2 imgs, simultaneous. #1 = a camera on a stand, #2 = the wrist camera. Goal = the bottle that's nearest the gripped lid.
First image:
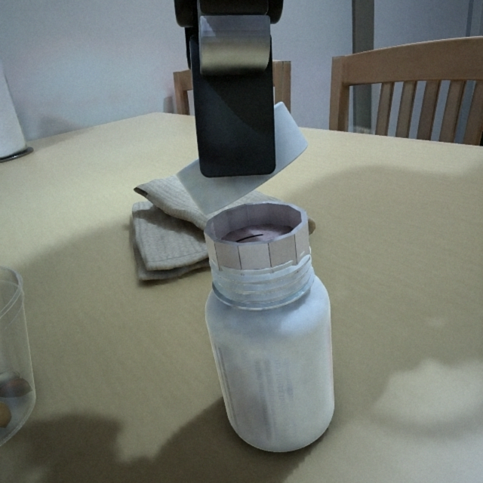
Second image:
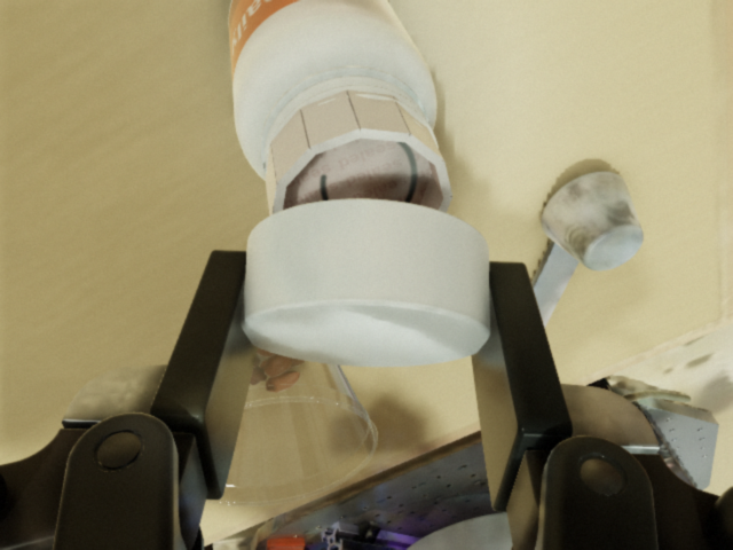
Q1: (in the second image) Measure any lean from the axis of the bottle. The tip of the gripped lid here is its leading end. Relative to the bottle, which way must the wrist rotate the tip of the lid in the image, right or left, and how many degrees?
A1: Left, 17 degrees
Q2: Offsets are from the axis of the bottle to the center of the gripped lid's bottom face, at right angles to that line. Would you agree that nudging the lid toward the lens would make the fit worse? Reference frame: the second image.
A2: Yes
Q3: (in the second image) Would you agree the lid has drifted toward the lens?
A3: Yes
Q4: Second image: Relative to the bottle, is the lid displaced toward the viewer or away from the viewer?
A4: Toward the viewer
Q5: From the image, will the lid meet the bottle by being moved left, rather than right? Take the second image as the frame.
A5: No
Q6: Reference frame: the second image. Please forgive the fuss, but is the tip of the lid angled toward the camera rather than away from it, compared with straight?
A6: Yes
